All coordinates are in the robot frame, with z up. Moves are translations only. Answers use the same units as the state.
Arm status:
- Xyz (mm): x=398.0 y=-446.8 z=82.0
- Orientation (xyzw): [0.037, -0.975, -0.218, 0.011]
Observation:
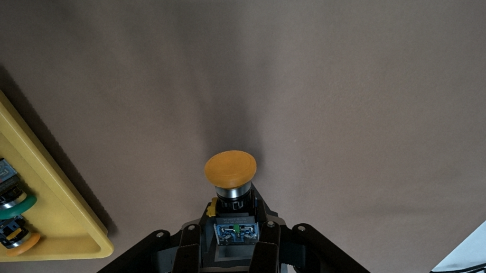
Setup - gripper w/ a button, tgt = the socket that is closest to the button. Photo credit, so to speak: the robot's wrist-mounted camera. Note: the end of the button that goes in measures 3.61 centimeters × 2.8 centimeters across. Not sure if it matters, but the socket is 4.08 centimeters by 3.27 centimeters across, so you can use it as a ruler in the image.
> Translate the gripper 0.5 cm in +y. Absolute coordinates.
x=398.0 y=-441.8 z=82.0
